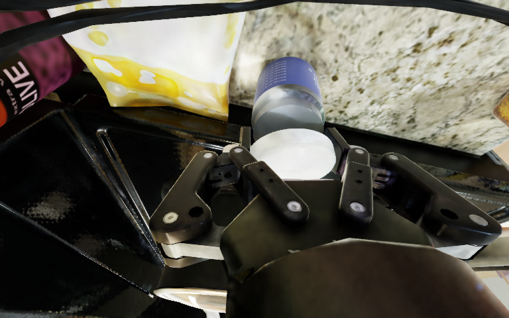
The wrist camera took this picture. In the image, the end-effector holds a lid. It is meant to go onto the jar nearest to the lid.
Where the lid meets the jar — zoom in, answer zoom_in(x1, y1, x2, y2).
zoom_in(240, 60, 370, 190)
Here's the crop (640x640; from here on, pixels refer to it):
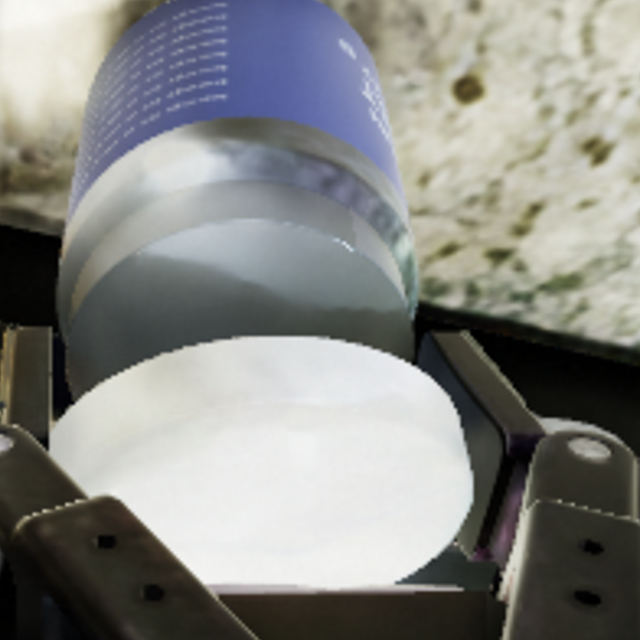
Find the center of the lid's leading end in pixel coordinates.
(244, 473)
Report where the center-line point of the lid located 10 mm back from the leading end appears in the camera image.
(251, 527)
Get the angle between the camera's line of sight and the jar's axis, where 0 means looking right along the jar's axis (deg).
42 degrees
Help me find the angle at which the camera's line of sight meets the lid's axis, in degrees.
57 degrees
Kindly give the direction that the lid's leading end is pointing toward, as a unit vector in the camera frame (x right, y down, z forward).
[-0.01, -0.84, 0.54]
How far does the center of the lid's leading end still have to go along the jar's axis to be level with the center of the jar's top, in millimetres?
19.4 mm
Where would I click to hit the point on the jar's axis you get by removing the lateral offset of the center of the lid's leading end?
(239, 454)
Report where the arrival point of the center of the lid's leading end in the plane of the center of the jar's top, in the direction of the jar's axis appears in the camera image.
(239, 390)
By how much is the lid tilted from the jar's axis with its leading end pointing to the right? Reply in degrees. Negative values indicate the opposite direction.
-4
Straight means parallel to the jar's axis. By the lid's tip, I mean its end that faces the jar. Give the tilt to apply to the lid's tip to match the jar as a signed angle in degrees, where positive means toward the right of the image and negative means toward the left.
+4°
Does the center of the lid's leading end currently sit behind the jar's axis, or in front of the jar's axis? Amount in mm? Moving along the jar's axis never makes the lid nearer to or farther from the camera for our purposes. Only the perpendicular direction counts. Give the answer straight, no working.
Behind, 4.5 mm
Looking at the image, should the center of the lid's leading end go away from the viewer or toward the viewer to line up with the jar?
Toward
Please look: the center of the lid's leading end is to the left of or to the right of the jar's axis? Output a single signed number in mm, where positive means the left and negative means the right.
-0.6
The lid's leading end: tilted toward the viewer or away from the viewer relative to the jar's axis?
Toward
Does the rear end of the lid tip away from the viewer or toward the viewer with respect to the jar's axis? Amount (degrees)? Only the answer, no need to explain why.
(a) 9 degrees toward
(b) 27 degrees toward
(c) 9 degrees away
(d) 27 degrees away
c
